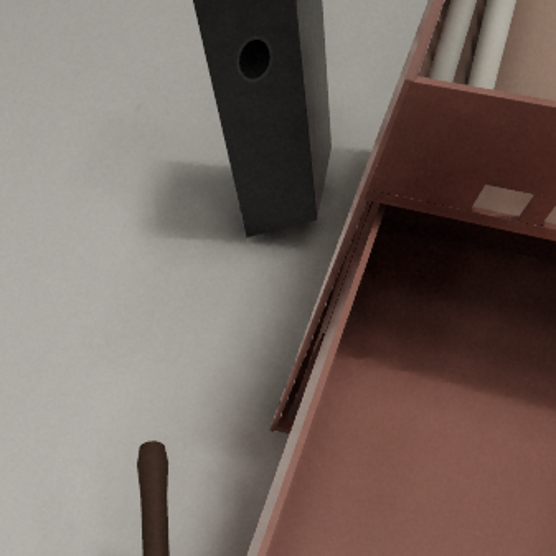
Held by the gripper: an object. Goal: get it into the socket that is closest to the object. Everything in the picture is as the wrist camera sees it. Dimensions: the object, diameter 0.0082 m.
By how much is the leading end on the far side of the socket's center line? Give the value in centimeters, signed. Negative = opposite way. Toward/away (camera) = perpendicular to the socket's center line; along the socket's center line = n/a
-0.16
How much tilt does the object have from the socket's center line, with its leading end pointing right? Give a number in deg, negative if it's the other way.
-15
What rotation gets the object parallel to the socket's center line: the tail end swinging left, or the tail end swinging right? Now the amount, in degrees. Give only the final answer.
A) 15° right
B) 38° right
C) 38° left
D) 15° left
D
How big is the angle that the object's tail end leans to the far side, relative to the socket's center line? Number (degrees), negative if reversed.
1
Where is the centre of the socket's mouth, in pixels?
(254, 59)
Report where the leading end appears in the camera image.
(152, 447)
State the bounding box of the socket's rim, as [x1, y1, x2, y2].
[239, 39, 269, 78]
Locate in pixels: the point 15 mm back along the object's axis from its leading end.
(154, 500)
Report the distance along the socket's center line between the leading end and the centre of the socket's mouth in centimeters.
15.09 cm
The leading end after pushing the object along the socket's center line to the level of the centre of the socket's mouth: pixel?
(255, 53)
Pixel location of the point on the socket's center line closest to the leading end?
(151, 451)
